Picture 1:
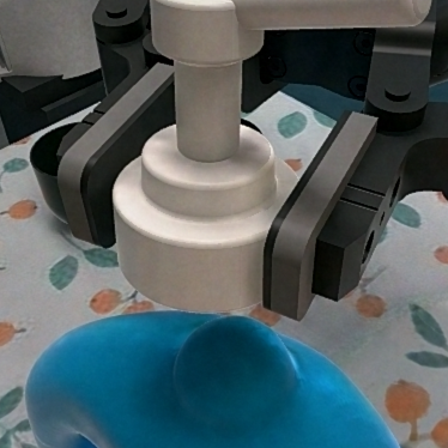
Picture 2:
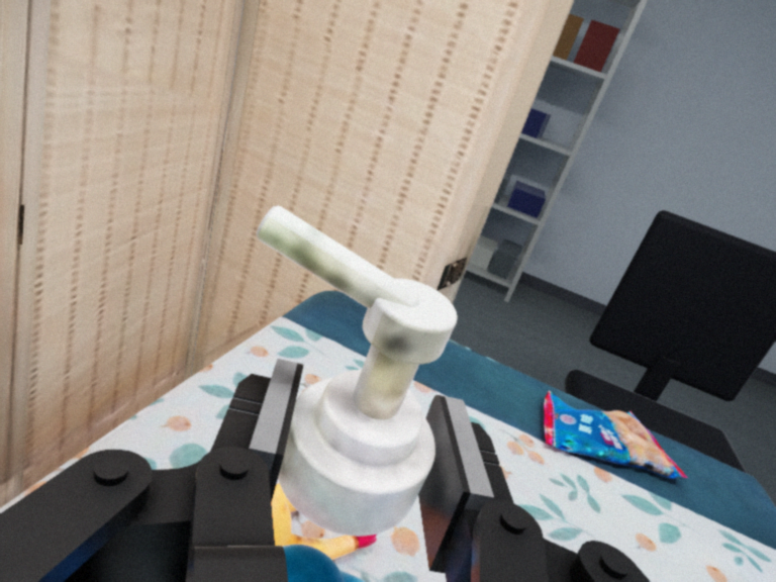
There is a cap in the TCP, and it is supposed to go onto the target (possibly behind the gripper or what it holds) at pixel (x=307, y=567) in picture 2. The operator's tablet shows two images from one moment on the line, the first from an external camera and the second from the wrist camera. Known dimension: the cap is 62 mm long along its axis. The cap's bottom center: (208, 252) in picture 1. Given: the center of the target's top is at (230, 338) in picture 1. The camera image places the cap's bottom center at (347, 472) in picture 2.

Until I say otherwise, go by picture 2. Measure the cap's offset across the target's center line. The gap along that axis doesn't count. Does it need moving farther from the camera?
No.
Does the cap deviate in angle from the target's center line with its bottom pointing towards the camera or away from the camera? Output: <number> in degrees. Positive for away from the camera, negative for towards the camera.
7
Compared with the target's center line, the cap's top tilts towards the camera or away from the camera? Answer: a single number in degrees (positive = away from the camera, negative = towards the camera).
-7
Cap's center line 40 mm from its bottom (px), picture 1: (207, 65)
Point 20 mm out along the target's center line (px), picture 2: (327, 514)
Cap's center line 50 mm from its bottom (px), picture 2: (412, 313)
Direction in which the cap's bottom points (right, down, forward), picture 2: [-0.31, 0.82, 0.49]
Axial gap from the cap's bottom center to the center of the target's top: 31 mm
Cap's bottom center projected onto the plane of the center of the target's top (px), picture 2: (314, 557)
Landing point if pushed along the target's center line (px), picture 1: (217, 347)
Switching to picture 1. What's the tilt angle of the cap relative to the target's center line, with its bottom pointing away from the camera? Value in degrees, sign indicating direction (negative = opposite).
-6
